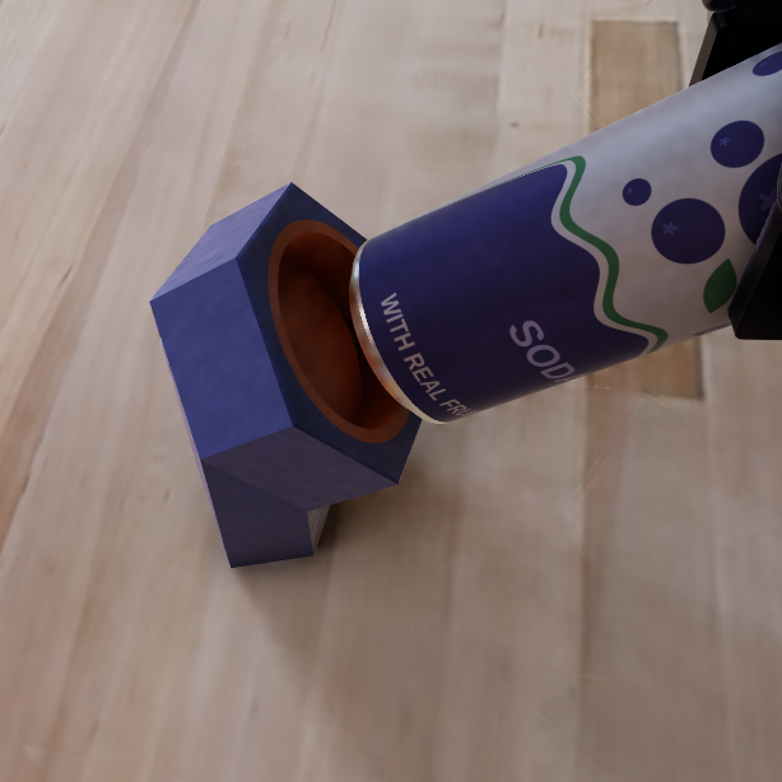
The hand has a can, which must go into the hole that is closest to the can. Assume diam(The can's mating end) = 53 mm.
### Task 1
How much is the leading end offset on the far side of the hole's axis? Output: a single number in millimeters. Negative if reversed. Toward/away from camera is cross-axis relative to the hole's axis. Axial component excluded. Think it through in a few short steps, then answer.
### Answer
Leading end at [395, 335], hole at [345, 328]
Gap along the axis ≈ 6.4 mm
Pushed straight in, it lands at [376, 343]
Its miss has a component of 22.7 px further from the camera
Scale that way ≈ 1.84 px/mm
Offset = 22.7 / 1.84 = 12.3 mm
Answer: 12.3
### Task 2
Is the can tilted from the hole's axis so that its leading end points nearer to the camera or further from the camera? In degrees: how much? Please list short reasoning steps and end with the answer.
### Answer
If it were straight, the can would be seen about 62° from end-on
It's seen about 65° from end-on
Its back end leans 65 - 62 = 3° further from the camera, so its leading end points nearer to the camera
Answer: Nearer, 3 degrees
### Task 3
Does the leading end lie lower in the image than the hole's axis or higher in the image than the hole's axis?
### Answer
Lower
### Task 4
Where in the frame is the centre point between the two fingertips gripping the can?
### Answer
[745, 242]
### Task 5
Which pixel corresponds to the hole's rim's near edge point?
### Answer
[291, 349]
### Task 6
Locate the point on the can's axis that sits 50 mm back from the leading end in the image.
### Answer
[569, 264]
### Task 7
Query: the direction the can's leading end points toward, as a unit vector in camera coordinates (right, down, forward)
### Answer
[-0.74, 0.36, 0.57]
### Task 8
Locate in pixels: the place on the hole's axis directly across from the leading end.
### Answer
[364, 320]
